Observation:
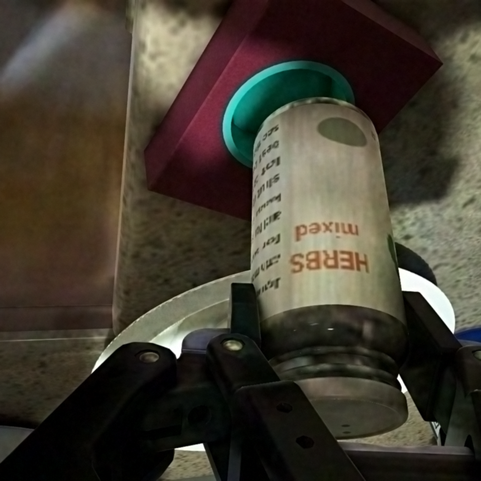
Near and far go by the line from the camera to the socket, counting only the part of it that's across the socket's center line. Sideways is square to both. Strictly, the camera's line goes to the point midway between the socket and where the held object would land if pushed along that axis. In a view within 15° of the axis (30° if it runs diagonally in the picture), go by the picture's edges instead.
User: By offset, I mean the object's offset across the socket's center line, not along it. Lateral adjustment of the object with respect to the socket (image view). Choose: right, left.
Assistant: Left
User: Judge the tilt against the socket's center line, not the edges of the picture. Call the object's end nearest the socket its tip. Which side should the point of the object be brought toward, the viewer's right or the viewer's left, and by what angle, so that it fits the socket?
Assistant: The viewer's left, 13°
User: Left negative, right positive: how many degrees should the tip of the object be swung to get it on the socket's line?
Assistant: -13°
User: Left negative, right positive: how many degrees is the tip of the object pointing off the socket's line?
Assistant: 13°
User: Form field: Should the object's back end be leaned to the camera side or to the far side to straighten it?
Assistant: The back end should be leaned 2° to the camera side.
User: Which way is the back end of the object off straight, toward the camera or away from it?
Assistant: Away from the camera, by 2°.
